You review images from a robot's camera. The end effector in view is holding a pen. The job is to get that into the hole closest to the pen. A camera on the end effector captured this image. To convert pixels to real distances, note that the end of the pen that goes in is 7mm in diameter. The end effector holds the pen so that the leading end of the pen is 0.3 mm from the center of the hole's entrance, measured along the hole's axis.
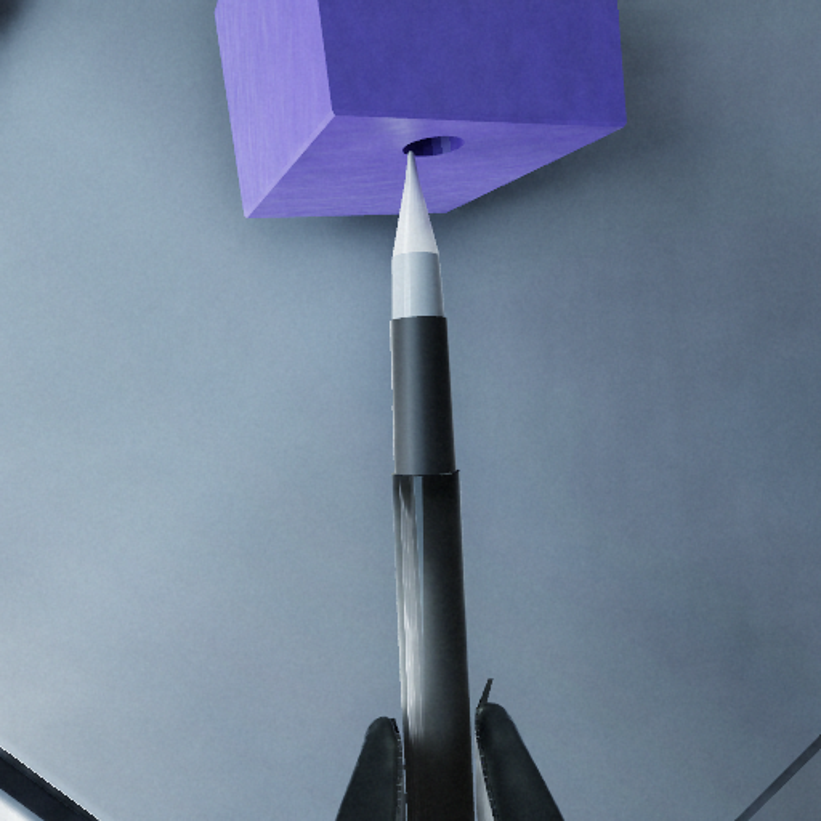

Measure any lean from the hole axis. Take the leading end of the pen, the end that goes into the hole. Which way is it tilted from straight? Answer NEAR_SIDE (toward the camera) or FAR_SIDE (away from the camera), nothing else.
FAR_SIDE
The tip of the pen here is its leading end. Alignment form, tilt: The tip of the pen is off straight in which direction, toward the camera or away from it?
The tip is off straight by 6° away from the camera.
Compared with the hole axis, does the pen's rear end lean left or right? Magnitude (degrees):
4° left
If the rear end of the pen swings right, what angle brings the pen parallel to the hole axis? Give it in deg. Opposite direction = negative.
4
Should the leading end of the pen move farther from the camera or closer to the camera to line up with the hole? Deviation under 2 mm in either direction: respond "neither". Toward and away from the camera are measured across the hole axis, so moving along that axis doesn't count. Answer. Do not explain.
neither
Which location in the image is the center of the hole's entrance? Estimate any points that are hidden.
[433, 146]
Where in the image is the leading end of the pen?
[411, 152]
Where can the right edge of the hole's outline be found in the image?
[464, 142]
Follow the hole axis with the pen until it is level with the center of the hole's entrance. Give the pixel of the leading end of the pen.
[410, 150]
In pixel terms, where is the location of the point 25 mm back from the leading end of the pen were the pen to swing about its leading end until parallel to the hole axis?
[431, 326]
